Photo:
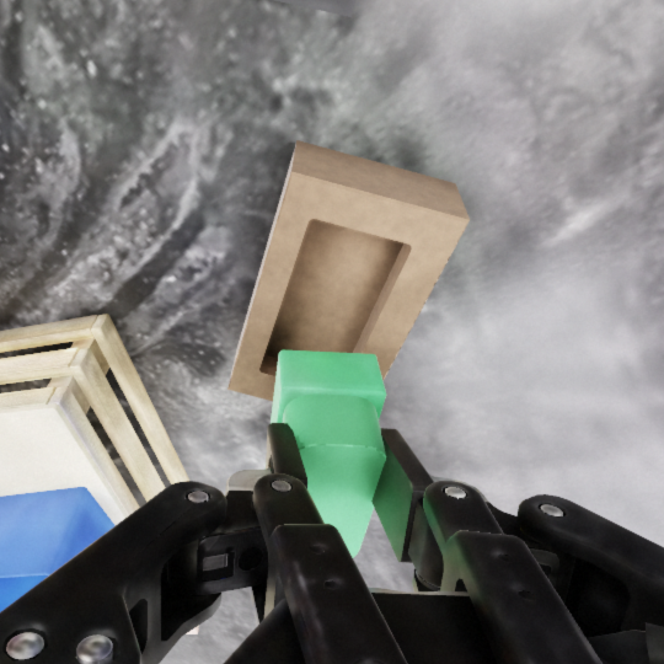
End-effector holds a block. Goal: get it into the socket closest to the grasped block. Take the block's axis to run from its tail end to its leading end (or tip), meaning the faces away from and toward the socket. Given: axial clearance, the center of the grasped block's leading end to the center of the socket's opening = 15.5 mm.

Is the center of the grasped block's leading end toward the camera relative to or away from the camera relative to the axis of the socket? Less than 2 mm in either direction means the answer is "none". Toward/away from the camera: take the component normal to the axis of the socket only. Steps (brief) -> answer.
Leading end at (314, 420), socket at (327, 315)
Gap along the axis ≈ 15.5 mm
Pushed straight in, it lands at (316, 391)
Its miss has a component of 75.7 px away from the camera
Scale that way ≈ 2.19 px/mm
Offset = 75.7 / 2.19 = 34.6 mm
=> Away

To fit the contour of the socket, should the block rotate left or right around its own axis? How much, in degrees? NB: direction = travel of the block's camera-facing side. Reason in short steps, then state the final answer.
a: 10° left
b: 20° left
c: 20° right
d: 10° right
Across its leading end, its midline runs from (270, 417) to (359, 422)
Matched to the socket, that would run from (272, 412) to (357, 427)
So it's rolled about 10° left
=> d

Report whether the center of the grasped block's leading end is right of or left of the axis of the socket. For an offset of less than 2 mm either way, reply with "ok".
Left

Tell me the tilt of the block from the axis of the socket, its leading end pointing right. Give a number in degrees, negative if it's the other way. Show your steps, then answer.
Leading end at (314, 420)
30 mm back along its center line: (323, 488)
If it were straight, that would be at (311, 487)
The difference has a component of 11.7 px right
At about 3.21 px/mm, that's 11.7 / 3.21 = 3.6 mm
Its tail end leans asin(3.6 / 30) = 7° that way, so its leading end points left
=> -7

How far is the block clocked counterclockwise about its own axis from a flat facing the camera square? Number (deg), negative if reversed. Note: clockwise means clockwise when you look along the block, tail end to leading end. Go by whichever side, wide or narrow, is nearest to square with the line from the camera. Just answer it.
-12

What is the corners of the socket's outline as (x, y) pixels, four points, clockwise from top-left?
(309, 217), (413, 245), (341, 393), (258, 371)

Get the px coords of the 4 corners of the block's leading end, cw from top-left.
(279, 349), (377, 353), (344, 477), (264, 474)

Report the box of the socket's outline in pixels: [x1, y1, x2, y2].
[258, 217, 413, 393]

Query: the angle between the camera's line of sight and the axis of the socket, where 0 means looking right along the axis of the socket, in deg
34°

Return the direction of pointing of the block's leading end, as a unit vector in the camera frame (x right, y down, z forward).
[0.03, -0.65, 0.76]
